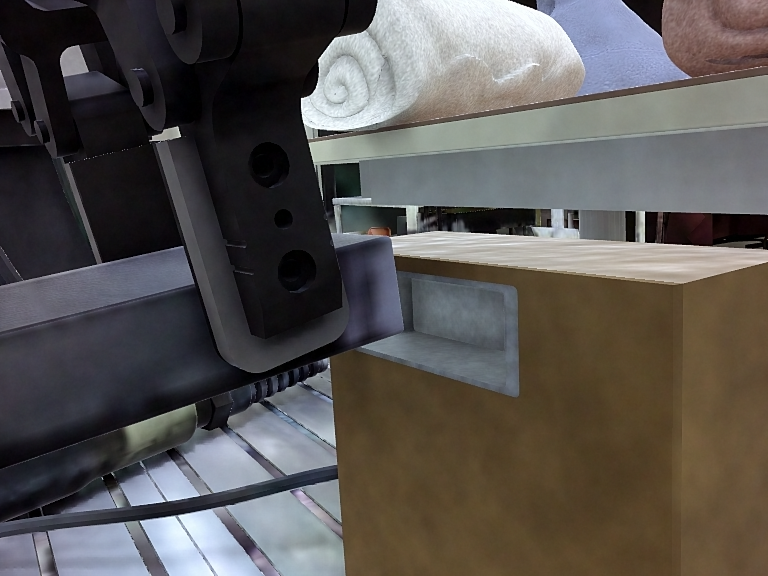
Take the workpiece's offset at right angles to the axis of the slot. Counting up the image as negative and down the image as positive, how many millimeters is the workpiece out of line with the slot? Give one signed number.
-14.6 mm
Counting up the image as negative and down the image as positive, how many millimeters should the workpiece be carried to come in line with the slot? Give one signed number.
+14.6 mm
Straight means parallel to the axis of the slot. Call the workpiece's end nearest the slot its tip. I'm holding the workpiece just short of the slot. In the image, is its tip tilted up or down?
Up
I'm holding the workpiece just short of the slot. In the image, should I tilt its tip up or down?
Down
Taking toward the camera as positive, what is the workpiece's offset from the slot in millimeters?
2.2 mm
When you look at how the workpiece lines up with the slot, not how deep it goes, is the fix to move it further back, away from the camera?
Yes
